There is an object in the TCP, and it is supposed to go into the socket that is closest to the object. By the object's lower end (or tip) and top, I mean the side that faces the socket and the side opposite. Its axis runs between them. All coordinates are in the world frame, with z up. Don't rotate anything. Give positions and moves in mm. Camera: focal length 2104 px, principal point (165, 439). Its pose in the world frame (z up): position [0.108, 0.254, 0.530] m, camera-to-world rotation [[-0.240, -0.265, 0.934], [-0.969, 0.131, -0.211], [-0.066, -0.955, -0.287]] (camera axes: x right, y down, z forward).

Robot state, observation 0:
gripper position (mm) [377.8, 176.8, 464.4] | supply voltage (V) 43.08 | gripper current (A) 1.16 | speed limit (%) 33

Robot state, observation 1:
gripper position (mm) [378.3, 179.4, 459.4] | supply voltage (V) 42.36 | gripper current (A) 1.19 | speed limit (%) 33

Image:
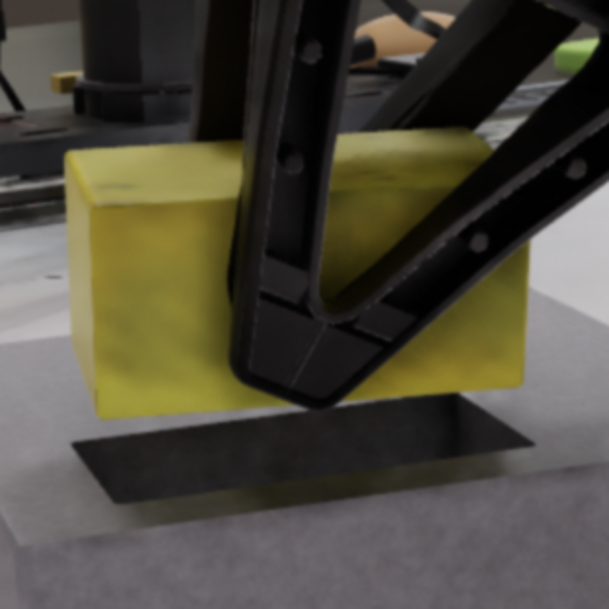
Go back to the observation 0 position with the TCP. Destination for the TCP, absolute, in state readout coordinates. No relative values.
[377.8, 176.8, 464.4]
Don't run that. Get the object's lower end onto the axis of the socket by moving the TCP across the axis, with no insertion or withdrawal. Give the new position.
[375.9, 179.7, 459.4]
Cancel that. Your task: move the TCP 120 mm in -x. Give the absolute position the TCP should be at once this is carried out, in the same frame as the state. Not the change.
[258.3, 179.4, 459.4]
